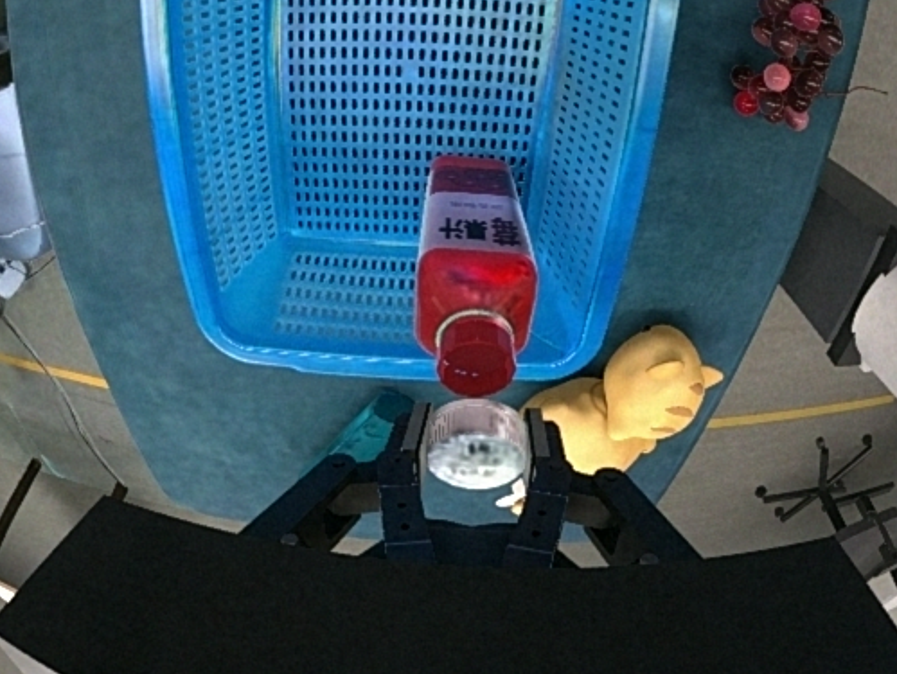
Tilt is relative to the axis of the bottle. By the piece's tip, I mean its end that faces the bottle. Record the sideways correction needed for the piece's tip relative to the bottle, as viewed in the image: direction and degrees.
Left, 4°

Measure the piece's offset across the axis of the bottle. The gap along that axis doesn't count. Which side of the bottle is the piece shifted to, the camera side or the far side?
The far side, 13 mm.

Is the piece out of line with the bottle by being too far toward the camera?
No
